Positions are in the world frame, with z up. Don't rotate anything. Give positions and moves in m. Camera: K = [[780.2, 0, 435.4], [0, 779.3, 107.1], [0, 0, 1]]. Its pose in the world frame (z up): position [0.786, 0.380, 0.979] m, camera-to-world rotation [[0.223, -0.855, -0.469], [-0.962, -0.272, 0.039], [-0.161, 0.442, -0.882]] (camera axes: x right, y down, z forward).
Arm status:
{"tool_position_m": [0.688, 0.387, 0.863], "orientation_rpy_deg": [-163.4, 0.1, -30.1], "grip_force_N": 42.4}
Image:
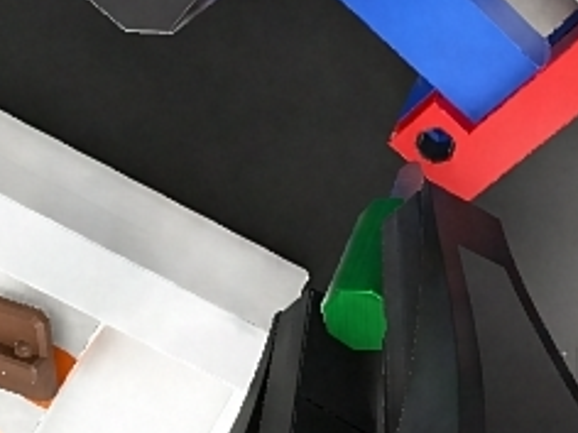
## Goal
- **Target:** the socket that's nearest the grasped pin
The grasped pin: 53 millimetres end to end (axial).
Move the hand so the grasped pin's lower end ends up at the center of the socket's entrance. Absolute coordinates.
[0.693, 0.384, 0.860]
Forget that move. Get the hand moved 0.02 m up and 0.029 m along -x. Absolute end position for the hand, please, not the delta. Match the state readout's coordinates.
[0.659, 0.387, 0.883]
